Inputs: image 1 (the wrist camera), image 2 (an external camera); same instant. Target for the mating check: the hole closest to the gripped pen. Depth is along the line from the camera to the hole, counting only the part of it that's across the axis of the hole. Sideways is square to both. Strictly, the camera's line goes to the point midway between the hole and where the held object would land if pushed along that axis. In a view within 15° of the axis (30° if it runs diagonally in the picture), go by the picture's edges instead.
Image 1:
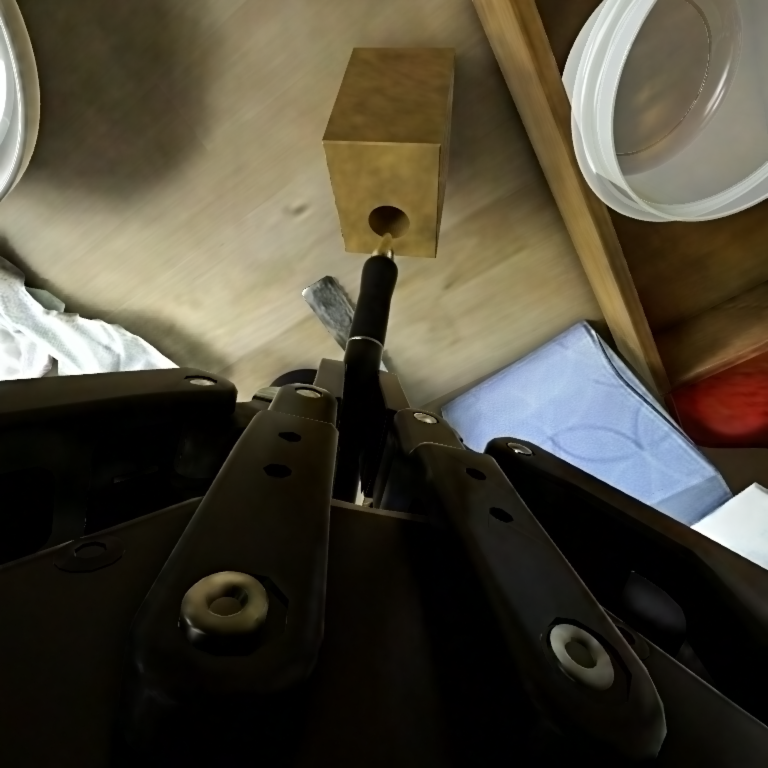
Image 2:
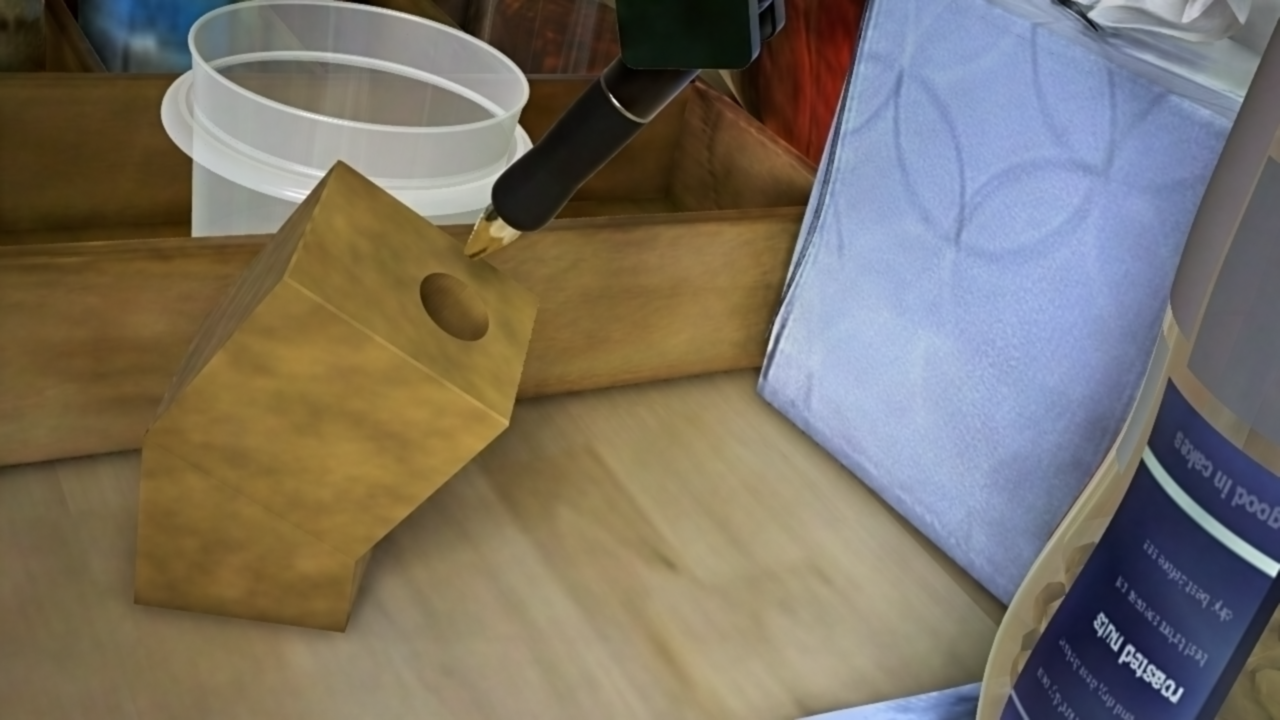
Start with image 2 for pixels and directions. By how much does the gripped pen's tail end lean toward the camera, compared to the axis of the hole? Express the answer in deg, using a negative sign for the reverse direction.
-0.3
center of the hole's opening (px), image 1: (389, 222)
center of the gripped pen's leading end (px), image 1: (387, 235)
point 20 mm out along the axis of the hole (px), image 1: (380, 263)
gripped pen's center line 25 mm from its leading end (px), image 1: (376, 291)
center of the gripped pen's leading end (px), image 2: (469, 254)
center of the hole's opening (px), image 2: (454, 306)
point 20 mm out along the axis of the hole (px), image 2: (516, 245)
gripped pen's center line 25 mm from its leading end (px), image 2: (550, 172)
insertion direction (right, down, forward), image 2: [-0.63, 0.54, 0.55]
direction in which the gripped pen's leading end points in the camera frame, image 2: [-0.64, 0.54, 0.55]
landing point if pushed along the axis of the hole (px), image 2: (436, 288)
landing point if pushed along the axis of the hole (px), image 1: (392, 213)
